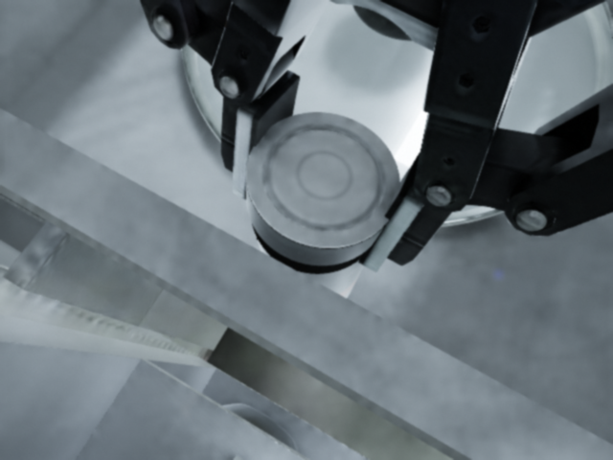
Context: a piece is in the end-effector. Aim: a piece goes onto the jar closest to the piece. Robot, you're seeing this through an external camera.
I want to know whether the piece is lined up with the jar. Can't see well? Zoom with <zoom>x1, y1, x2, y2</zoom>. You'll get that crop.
<zoom>250, 100, 480, 330</zoom>
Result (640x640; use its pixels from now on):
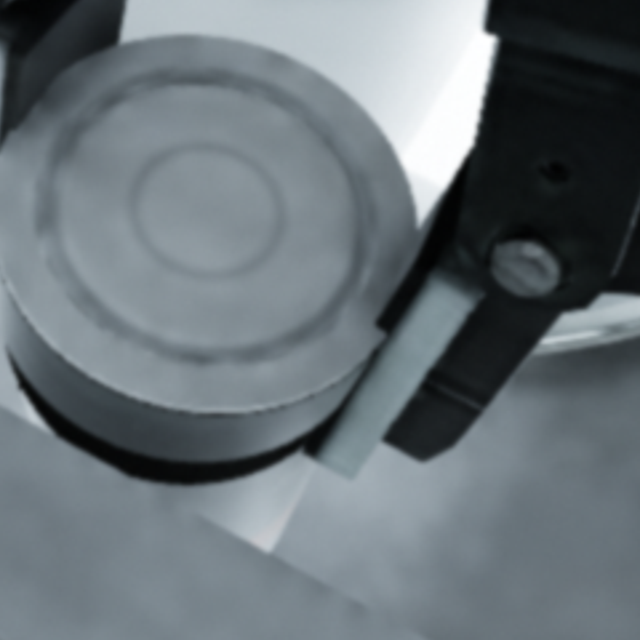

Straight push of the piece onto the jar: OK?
Not yet. Tilt the piece's back end 6° to the left and 7° nearer to the camera, pivoting on its leading end. Then guide it straight on.
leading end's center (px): (189, 274)
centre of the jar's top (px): (186, 302)
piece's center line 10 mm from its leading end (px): (203, 224)
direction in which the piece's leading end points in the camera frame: [-0.11, 0.41, 0.90]
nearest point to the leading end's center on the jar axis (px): (188, 272)
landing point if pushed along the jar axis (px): (187, 304)
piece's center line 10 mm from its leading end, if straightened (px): (192, 234)
